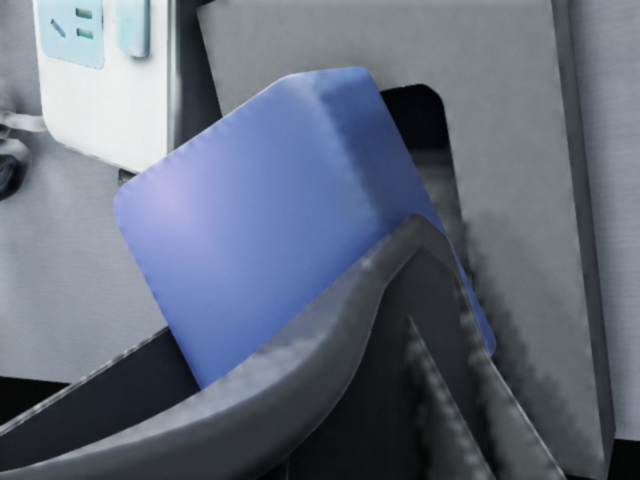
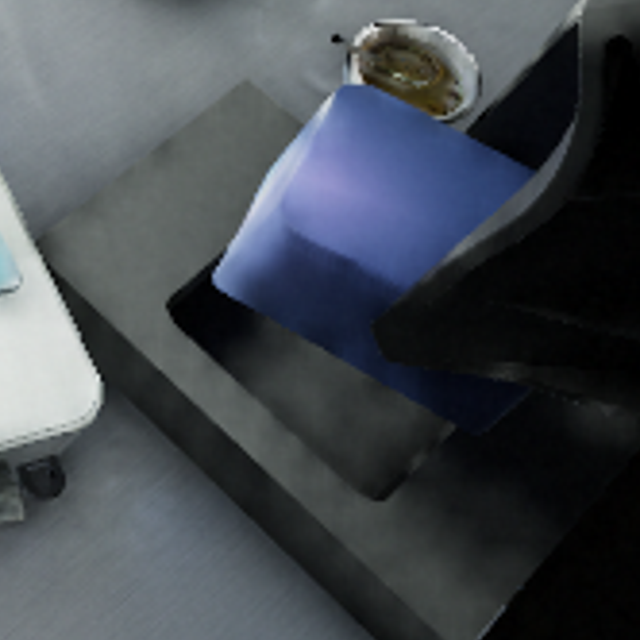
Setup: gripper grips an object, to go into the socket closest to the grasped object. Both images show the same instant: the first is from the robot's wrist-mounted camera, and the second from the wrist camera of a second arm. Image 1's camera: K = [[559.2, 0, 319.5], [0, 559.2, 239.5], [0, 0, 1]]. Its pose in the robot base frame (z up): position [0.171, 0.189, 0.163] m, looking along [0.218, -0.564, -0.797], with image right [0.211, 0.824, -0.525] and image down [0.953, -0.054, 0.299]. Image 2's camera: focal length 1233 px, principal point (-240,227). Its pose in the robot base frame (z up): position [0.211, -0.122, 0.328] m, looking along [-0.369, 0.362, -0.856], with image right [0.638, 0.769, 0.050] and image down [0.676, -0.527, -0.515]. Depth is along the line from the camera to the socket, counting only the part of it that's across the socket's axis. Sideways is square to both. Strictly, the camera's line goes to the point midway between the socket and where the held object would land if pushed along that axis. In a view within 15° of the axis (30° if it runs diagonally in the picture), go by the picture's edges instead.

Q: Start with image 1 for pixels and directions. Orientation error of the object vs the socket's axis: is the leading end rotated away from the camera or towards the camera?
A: Away

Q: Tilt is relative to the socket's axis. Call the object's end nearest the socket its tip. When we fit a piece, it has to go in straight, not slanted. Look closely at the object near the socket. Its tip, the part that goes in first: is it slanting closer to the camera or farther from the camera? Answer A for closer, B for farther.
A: B

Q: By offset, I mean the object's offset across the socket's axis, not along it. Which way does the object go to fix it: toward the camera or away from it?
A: Away from the camera, 5.5 mm.

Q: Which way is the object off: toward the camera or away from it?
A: Toward the camera, 5.5 mm.

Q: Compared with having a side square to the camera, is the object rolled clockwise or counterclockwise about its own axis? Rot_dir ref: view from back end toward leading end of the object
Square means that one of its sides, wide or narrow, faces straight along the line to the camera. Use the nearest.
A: Clockwise

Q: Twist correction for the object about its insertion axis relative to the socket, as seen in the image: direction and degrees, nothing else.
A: clockwise 16°

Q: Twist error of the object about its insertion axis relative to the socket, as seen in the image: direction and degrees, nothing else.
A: counterclockwise 16°
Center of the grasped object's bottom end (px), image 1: (337,247)
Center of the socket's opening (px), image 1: (364,230)
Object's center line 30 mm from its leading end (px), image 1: (277,288)
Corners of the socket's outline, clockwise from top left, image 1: (256,119), (439,77), (484,353), (309,342)
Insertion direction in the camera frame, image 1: [0.53, -0.30, 0.80]
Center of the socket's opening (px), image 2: (328,342)
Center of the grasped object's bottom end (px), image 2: (371,288)
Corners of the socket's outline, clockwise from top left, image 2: (156,307), (286,197), (502,379), (376,510)
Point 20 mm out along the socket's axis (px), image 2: (361,310)
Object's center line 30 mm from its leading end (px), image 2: (434,223)
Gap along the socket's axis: 23.3 mm
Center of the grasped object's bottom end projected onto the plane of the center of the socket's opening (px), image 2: (332,327)
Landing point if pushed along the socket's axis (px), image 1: (378,221)
